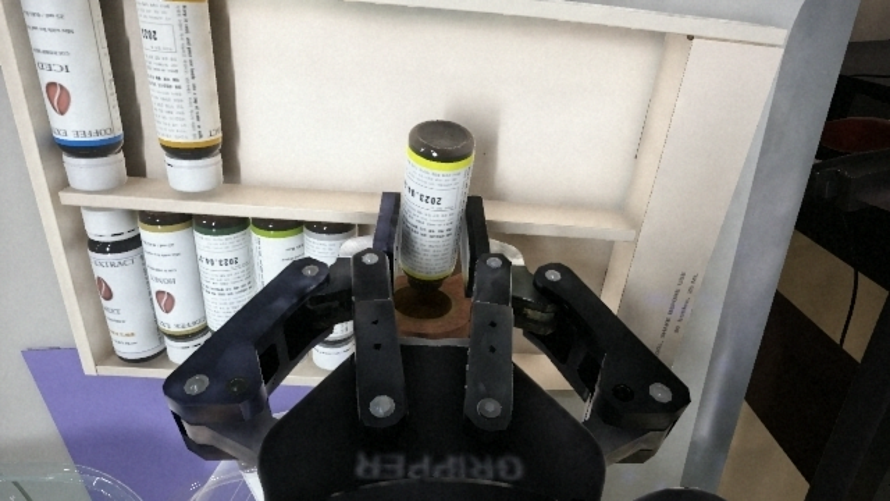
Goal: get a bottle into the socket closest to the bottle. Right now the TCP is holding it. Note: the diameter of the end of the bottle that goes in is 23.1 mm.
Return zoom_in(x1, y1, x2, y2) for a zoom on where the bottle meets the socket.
zoom_in(260, 60, 550, 350)
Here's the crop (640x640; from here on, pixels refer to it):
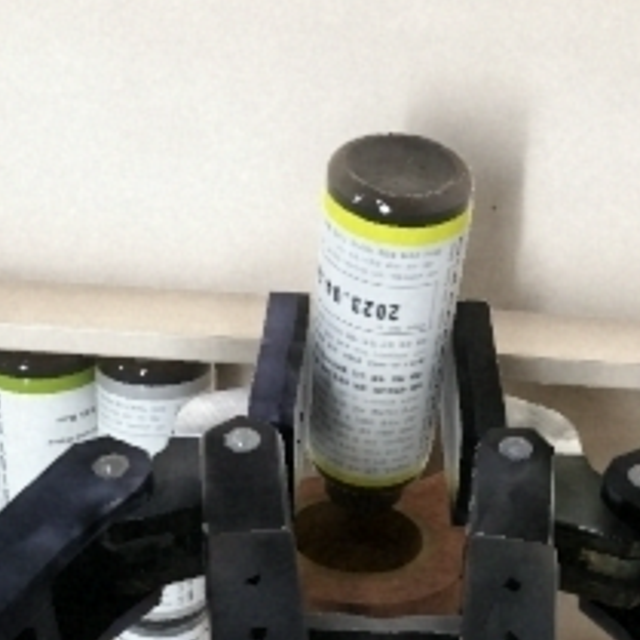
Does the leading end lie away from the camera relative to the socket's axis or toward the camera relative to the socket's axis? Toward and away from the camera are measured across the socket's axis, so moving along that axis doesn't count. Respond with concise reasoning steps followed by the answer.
Leading end at (363, 483), socket at (356, 534)
Gap along the axis ≈ 8.5 mm
Pushed straight in, it lands at (359, 520)
Its miss has a component of 14.5 px away from the camera
Scale that way ≈ 2.76 px/mm
Offset = 14.5 / 2.76 = 5.3 mm
=> away
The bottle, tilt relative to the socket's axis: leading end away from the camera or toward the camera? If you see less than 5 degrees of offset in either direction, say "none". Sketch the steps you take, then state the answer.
If it were straight, the bottle would be seen about 60° from end-on
It's seen about 45° from end-on
Its tail end leans 60 - 45 = 15° toward the camera, so its leading end points away from the camera
=> away
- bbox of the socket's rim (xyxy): [288, 498, 423, 573]
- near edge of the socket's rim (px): (351, 573)
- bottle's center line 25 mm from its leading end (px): (375, 385)
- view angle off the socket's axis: 57 degrees
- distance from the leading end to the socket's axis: 5.3 mm
